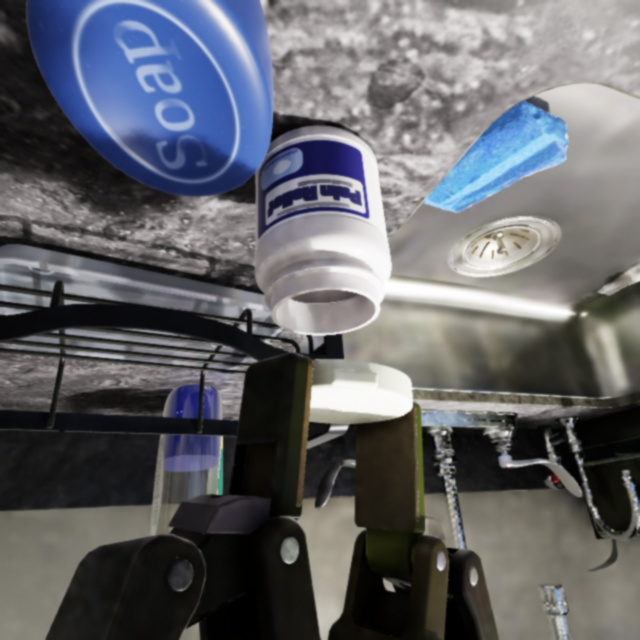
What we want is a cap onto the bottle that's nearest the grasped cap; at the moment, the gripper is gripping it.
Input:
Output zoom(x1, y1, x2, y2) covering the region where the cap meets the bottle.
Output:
zoom(210, 210, 460, 460)
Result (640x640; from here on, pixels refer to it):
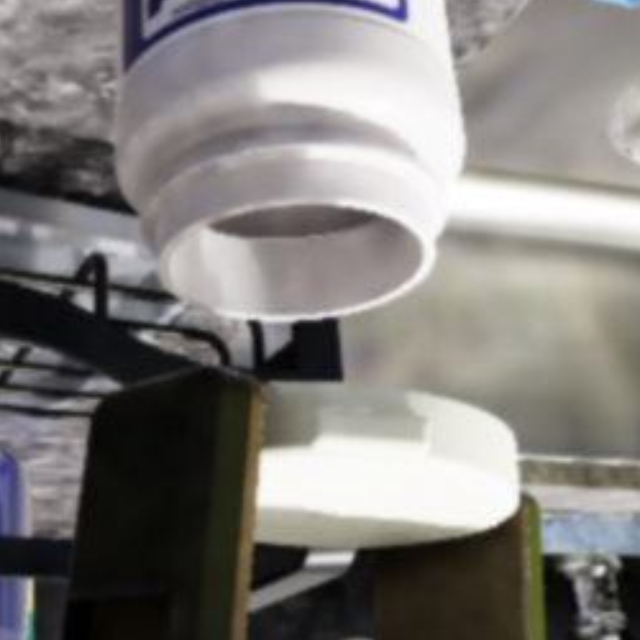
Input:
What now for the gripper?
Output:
Swing the cap's back end 5° right, pivoting on its leading end. Move the cap 1.9 mm left and 9.8 mm to the far side. Then guide it straight on.
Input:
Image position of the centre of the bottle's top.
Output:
[296, 266]
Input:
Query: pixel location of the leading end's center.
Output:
[325, 443]
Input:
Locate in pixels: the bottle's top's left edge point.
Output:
[157, 277]
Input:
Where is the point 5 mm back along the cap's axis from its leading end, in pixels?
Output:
[324, 485]
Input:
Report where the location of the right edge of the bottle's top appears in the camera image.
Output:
[436, 256]
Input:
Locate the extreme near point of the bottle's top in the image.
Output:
[290, 199]
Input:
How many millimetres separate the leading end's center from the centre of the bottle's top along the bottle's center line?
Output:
27.5 mm
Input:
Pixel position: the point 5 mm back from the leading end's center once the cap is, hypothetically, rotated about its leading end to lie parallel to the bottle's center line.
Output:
[328, 485]
